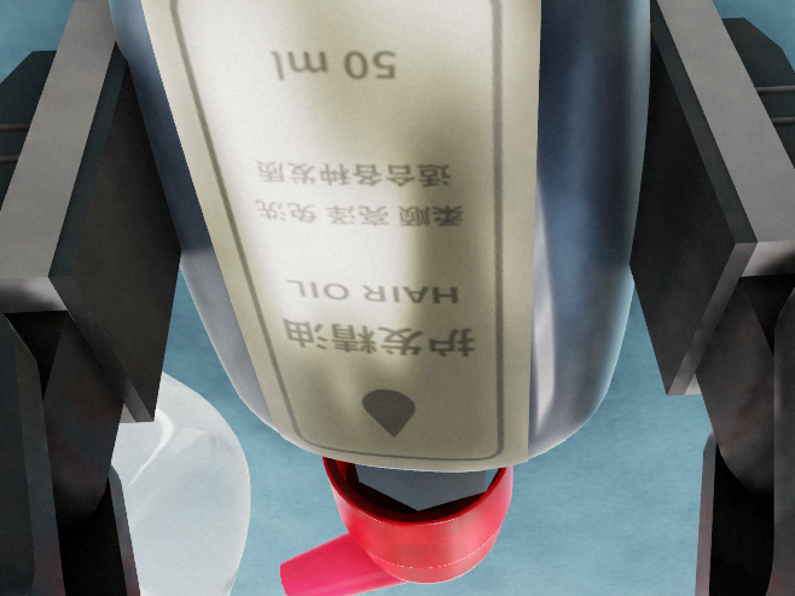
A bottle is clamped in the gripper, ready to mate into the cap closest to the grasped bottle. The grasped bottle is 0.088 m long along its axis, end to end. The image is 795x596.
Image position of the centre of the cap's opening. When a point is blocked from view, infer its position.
(416, 434)
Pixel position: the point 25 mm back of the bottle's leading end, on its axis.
(416, 324)
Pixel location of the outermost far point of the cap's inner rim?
(406, 365)
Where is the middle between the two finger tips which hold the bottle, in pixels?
(392, 82)
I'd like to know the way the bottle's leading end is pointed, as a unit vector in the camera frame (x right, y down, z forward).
[0.08, 0.72, 0.69]
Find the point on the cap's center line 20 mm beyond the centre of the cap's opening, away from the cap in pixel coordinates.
(404, 362)
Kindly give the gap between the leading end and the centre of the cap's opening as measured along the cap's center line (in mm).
8 mm
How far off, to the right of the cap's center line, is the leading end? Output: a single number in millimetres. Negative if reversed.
2
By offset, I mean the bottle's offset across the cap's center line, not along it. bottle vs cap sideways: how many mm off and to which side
2 mm, right
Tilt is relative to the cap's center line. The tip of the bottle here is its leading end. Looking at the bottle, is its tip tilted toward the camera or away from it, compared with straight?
toward
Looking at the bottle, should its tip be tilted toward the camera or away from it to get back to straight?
away
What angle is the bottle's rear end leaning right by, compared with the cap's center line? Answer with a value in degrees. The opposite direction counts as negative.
1
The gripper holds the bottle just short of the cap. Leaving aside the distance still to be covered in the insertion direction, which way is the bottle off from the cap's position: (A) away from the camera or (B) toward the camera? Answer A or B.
B
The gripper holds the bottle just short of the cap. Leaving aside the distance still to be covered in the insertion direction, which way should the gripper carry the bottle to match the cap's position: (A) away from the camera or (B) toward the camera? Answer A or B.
A
